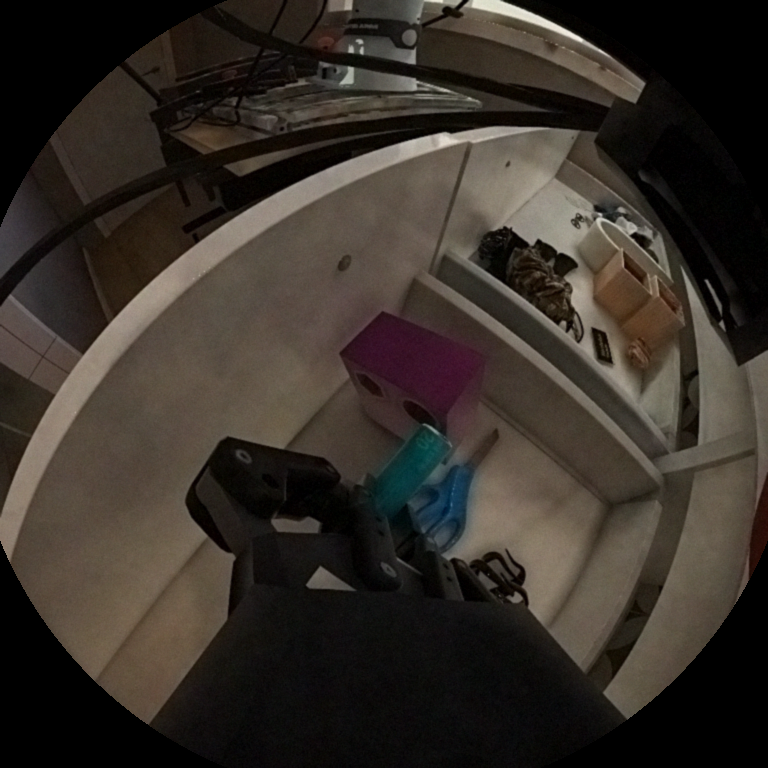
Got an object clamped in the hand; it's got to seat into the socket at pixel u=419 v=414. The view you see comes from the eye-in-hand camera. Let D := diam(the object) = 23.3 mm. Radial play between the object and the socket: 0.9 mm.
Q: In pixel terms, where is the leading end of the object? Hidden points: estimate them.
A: (438, 433)

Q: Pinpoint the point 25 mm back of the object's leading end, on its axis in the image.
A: (411, 466)

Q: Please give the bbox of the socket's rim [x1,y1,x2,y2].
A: [402, 400, 436, 428]

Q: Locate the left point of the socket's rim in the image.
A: (402, 402)

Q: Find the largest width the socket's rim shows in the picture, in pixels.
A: 41

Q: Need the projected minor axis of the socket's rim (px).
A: 14

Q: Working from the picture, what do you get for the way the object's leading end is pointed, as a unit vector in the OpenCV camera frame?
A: [0.64, -0.76, 0.12]

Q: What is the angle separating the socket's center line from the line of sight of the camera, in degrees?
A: 69.8

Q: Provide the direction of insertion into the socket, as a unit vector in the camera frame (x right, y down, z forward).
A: [0.62, -0.70, 0.35]

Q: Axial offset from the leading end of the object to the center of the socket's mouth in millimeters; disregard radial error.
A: 3.3 mm

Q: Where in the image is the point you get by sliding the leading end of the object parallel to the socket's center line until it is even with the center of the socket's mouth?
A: (441, 429)

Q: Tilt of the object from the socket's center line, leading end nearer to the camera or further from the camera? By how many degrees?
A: 13.6 deg nearer

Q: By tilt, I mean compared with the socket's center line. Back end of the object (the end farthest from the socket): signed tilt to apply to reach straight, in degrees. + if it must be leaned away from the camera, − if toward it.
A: -13.6°

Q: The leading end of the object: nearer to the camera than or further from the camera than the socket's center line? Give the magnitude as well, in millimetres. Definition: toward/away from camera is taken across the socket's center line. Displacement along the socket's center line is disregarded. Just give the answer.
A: 2.4 mm nearer
